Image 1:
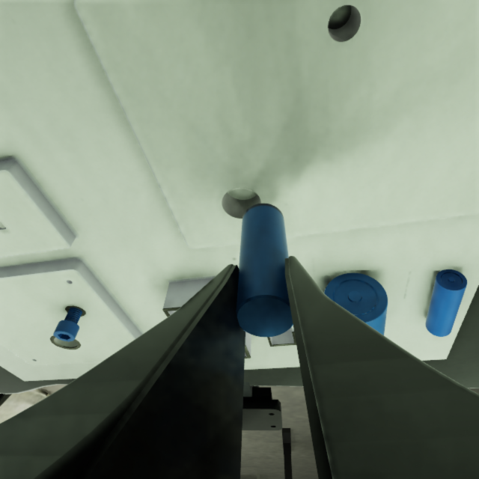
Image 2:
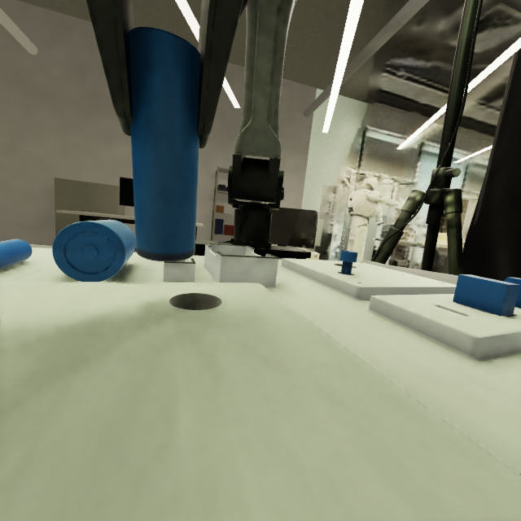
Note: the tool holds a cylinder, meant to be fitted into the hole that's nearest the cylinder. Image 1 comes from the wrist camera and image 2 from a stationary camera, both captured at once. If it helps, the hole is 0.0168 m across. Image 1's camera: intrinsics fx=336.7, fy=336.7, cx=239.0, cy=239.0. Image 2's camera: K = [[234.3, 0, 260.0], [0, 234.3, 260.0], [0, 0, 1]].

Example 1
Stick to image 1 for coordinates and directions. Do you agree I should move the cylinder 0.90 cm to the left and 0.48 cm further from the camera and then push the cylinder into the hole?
No. Tilt the cylinder's rear end 10 degrees further from the camera, pivoting on its leading end. Then make that move, and push it straight in.
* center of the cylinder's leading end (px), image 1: (263, 220)
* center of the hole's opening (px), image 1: (241, 204)
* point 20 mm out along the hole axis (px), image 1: (239, 236)
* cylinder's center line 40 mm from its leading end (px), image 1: (264, 292)
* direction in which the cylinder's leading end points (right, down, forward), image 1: [0.05, -0.56, 0.82]
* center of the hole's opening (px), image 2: (196, 300)
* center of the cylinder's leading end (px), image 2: (166, 252)
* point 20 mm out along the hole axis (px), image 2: (200, 240)
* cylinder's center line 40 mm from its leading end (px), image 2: (167, 97)
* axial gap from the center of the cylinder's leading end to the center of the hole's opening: 1.60 cm
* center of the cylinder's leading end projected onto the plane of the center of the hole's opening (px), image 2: (164, 304)
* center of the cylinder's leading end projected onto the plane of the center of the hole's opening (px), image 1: (262, 195)
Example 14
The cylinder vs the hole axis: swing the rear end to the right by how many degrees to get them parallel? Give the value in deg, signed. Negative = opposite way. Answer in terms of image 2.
1
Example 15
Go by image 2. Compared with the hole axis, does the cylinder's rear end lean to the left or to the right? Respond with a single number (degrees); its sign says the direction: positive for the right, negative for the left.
-1
